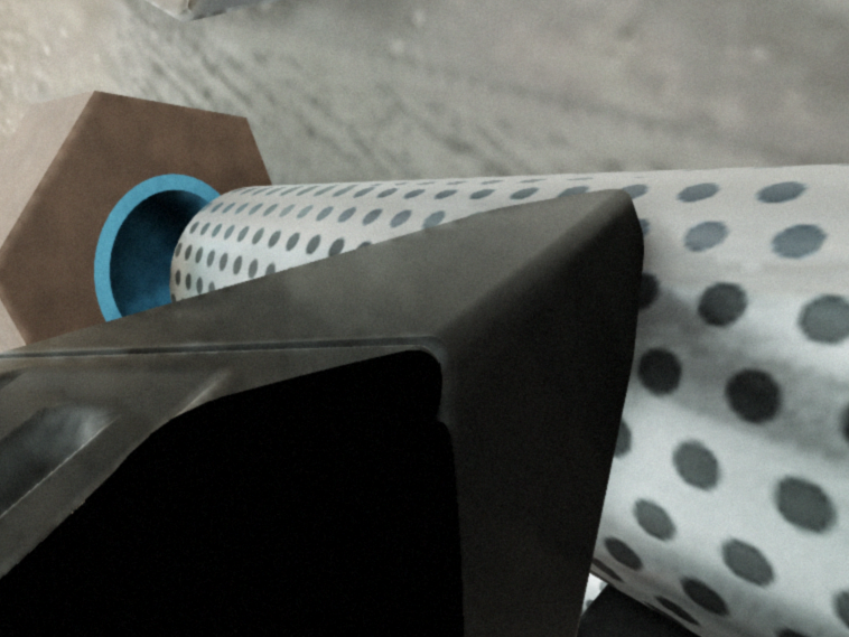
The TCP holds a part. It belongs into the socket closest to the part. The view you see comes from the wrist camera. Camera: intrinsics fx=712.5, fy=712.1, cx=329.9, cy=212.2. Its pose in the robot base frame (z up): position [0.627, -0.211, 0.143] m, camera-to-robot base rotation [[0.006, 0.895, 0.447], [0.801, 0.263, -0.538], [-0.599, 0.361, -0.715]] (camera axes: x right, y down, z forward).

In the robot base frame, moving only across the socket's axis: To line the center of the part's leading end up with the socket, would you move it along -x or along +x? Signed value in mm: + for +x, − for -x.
+3
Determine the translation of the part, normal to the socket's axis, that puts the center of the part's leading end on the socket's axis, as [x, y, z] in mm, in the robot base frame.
[2.5, 0.8, -7.6]
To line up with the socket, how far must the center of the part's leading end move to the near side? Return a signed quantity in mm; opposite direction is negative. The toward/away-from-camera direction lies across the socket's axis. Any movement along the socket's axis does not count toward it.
-8
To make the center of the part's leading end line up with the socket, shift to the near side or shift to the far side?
Far side
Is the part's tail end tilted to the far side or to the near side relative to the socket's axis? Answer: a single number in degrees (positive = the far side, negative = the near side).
-20
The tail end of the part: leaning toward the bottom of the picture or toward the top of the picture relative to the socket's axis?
Down
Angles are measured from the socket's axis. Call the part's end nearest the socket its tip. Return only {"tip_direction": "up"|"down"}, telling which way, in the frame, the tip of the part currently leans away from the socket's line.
{"tip_direction": "up"}
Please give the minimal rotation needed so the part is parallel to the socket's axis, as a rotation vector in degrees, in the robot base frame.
[-19, -6, -5]
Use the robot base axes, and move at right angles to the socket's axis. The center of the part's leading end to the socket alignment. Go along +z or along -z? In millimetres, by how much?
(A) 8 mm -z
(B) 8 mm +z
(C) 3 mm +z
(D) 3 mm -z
A
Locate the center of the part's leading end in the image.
(259, 277)
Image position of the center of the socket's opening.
(177, 266)
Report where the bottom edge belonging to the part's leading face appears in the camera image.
(250, 369)
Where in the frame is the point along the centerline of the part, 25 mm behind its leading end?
(327, 294)
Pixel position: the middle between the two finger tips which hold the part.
(614, 391)
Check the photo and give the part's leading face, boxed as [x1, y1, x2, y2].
[169, 186, 338, 368]
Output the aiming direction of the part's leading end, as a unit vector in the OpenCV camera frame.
[-0.49, -0.02, 0.87]
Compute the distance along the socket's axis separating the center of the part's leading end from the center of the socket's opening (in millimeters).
34
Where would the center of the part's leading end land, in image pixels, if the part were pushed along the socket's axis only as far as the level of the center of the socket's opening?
(146, 270)
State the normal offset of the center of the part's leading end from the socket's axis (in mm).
8
